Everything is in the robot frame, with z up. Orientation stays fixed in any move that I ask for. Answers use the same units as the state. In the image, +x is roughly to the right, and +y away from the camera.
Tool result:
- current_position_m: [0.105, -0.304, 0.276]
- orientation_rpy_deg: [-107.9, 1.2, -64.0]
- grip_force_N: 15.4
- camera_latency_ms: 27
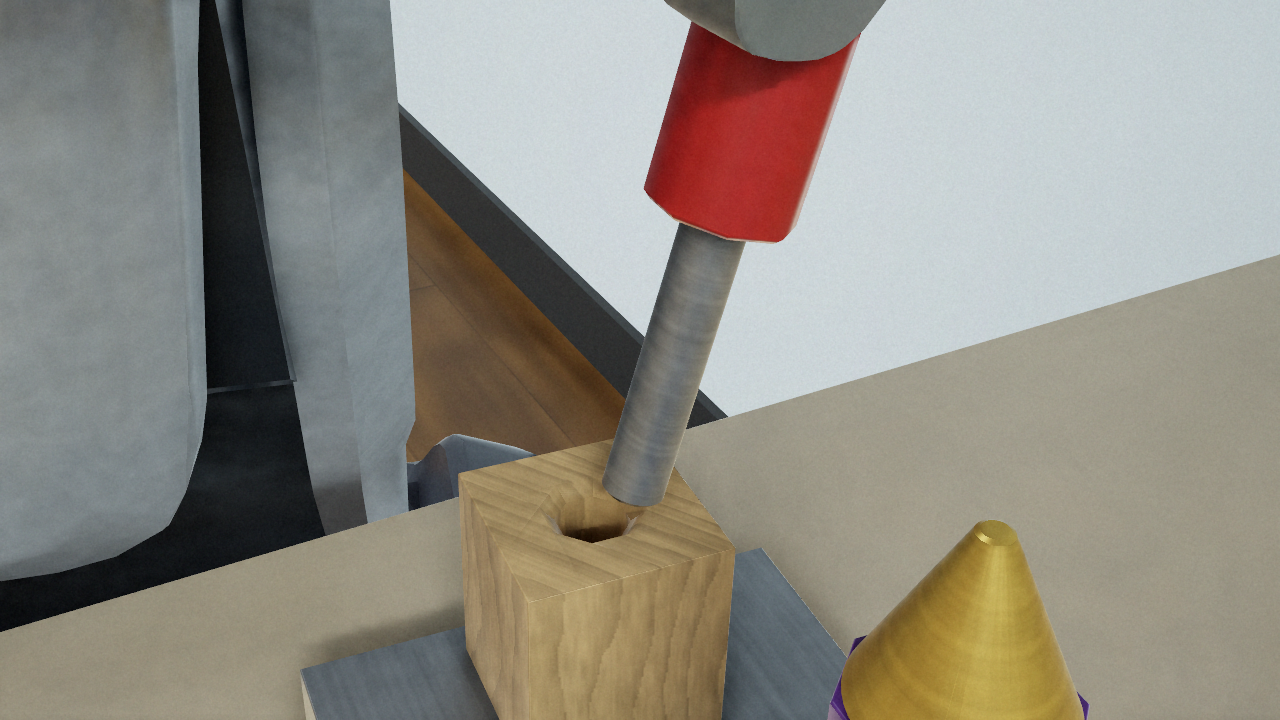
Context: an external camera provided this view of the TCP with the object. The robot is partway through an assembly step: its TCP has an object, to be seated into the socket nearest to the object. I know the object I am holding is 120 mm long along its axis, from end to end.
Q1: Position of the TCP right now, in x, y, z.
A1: [0.105, -0.304, 0.276]
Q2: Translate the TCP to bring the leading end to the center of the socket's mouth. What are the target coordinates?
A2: [0.100, -0.297, 0.268]
